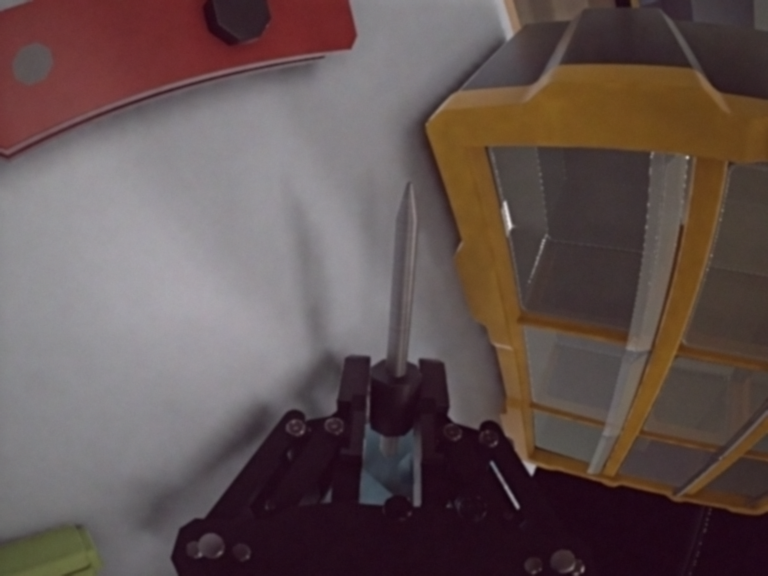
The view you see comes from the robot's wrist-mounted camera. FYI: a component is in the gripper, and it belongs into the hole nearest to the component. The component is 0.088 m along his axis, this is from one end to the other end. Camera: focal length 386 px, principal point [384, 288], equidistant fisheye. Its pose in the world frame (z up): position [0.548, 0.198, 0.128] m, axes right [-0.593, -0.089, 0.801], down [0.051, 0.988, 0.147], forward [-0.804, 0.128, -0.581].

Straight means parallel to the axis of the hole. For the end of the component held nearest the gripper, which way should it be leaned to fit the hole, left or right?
left

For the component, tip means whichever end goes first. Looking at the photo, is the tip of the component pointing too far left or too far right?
It's pointing too far left.

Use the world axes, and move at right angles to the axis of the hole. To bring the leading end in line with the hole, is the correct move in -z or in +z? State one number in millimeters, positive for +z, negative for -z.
11

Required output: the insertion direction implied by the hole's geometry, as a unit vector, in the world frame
[-0.29, 0.96, 0.00]

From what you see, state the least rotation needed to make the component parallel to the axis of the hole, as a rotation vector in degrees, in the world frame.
[7, 2, 4]

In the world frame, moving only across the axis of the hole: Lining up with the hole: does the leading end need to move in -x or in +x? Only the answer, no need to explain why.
-x

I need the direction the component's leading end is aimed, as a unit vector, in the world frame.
[-0.22, 0.97, -0.12]

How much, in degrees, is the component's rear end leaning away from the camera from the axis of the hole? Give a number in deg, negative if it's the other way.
-1

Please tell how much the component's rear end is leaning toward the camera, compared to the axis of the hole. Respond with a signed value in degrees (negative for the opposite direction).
1

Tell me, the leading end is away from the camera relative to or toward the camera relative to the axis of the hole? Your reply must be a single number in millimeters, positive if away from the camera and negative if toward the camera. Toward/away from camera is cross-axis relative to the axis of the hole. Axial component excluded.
4

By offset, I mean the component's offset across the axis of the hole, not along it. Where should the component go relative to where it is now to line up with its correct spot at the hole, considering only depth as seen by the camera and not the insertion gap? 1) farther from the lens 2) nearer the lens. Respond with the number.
2
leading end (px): [388, 454]
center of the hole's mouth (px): [424, 468]
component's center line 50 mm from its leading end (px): [399, 324]
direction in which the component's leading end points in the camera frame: [-0.05, 0.93, 0.37]
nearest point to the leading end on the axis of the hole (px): [424, 459]
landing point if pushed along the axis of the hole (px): [389, 463]
